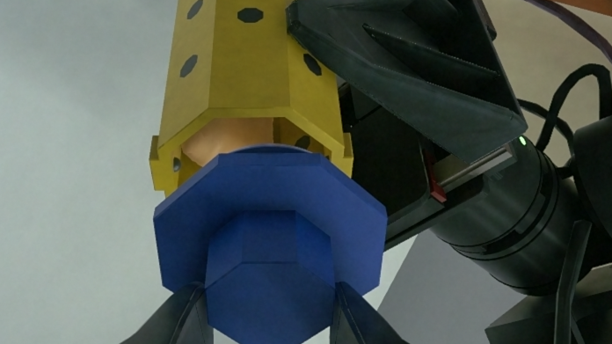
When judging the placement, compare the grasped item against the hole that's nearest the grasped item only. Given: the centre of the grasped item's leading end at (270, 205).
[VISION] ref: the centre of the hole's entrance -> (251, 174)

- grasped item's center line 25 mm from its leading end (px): (270, 291)
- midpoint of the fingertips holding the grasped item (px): (268, 267)
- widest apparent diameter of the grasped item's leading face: 163 px
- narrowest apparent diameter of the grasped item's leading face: 123 px
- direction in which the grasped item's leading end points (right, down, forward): [0.01, -0.59, 0.81]
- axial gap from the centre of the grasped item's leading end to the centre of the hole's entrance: 20.7 mm
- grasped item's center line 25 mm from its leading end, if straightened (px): (272, 304)
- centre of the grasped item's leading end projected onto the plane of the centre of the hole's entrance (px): (269, 139)
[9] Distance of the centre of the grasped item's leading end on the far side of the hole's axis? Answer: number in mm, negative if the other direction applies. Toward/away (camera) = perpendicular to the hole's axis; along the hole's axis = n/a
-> -12.5
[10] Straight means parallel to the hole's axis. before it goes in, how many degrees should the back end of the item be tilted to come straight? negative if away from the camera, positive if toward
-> -9°
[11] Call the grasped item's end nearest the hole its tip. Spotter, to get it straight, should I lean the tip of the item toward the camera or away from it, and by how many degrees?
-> Toward the camera, 9°
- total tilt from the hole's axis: 9°
